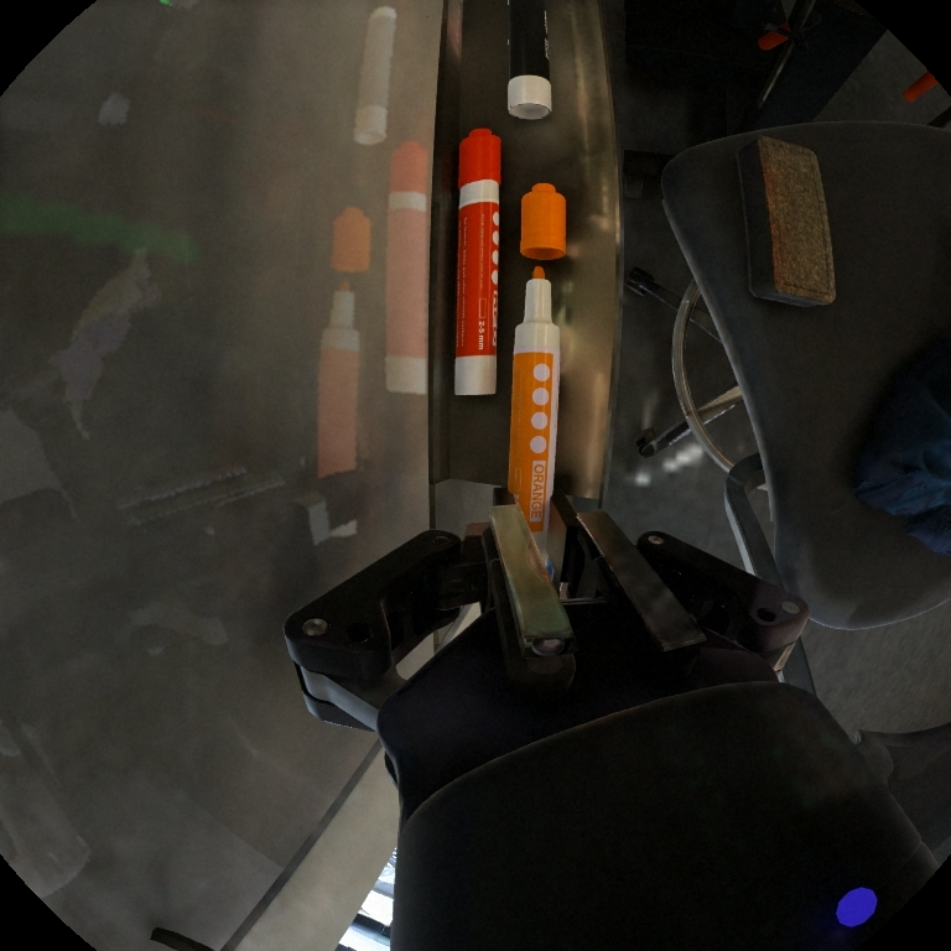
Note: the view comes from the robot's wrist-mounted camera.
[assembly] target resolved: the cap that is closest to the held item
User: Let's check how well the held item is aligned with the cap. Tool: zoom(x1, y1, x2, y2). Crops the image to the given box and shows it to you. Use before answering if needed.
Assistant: zoom(490, 220, 630, 360)
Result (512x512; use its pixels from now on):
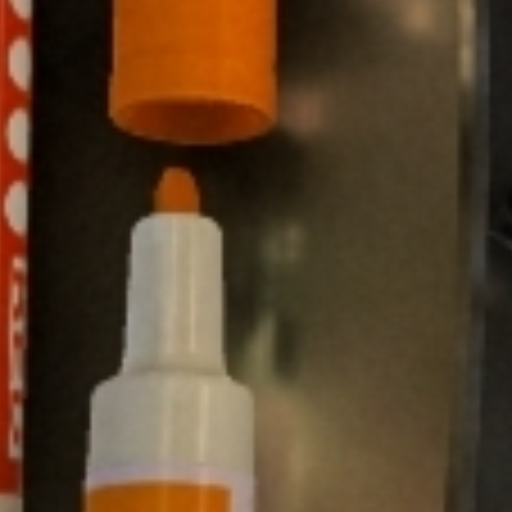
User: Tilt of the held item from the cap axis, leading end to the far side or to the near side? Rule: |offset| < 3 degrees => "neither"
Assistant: far side
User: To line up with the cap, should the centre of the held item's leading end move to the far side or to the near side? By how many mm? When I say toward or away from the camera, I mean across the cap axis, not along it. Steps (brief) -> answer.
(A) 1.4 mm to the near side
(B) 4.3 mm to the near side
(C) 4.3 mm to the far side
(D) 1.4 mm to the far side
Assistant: Leading end at (177, 171), cap at (192, 121)
Gap along the axis ≈ 7.3 mm
Pushed straight in, it lands at (178, 108)
Its miss has a component of 11.8 px to the near side
Scale that way ≈ 2.76 px/mm
Offset = 11.8 / 2.76 = 4.3 mm
So: C
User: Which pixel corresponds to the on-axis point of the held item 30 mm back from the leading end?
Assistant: (176, 440)
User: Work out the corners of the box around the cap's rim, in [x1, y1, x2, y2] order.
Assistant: [129, 101, 256, 139]
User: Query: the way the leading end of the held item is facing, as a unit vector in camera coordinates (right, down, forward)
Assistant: [0.03, -0.99, -0.12]
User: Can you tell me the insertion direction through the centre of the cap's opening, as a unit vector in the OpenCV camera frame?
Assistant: [0.03, -0.97, -0.22]
